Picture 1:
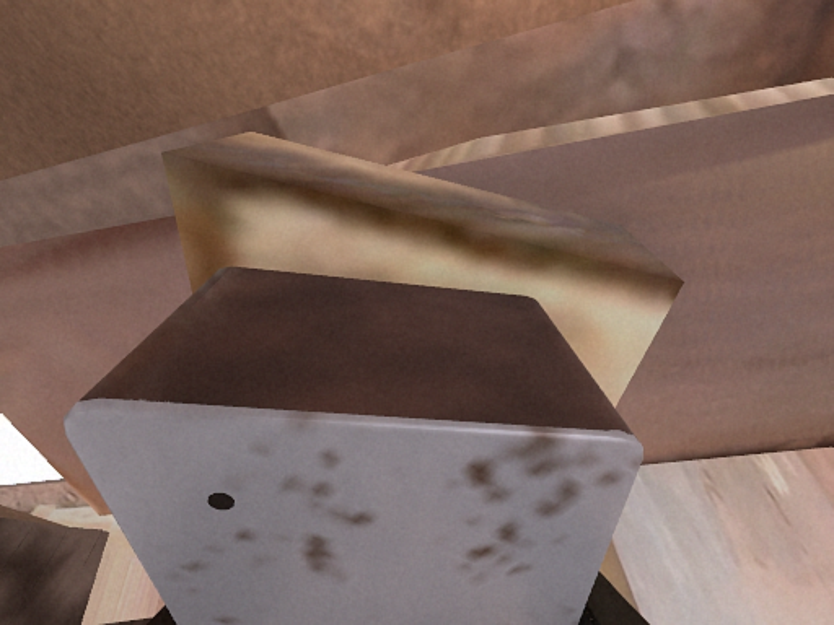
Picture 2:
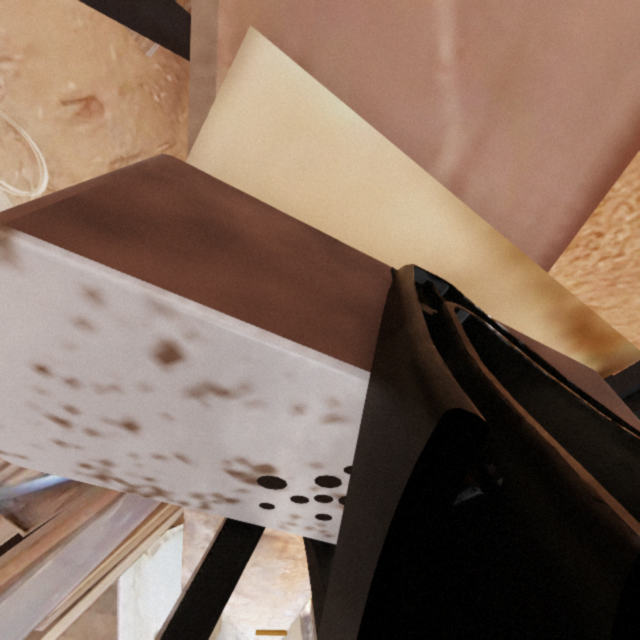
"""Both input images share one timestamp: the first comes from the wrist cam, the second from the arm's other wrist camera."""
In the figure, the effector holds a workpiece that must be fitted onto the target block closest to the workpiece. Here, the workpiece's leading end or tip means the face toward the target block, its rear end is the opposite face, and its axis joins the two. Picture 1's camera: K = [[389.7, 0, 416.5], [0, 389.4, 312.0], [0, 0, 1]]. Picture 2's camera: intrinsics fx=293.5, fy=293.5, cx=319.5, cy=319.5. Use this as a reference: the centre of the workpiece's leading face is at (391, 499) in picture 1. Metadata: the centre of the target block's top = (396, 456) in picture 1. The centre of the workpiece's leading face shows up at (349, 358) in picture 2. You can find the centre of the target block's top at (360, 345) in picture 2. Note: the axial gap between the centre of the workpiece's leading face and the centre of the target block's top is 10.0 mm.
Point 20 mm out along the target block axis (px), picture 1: (386, 528)
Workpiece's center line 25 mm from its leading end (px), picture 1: (390, 610)
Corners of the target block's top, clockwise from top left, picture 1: (161, 160), (707, 240), (510, 599), (245, 561)
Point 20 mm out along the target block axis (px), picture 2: (364, 389)
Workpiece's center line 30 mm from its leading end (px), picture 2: (350, 462)
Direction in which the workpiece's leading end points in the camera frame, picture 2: [0.07, -0.62, 0.78]
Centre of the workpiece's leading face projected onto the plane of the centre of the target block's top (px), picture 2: (349, 339)
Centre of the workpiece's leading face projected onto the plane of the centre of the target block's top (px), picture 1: (396, 466)

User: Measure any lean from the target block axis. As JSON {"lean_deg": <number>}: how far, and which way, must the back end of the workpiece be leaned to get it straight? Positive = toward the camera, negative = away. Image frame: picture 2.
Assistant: {"lean_deg": 8}

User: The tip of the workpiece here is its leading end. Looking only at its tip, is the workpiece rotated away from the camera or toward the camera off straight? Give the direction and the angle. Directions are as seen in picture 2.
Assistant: Toward the camera, 8°

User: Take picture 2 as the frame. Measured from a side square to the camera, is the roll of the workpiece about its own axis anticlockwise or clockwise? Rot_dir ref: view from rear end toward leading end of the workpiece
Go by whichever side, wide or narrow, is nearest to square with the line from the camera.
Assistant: Clockwise

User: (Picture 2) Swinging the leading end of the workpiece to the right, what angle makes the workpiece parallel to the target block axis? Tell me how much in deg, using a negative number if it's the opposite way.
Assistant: -1

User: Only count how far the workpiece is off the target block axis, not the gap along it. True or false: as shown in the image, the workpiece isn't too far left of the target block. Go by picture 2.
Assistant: False

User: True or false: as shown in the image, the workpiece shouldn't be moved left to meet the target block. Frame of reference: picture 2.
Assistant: True

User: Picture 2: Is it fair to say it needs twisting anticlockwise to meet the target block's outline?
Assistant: No

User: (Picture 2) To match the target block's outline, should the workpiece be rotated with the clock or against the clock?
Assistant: with

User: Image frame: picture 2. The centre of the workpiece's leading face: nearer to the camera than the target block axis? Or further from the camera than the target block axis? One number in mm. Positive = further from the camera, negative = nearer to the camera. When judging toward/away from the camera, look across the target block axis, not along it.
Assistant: -2.6

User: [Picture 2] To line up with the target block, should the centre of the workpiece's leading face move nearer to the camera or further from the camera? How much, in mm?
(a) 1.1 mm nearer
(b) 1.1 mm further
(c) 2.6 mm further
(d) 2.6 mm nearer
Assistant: c
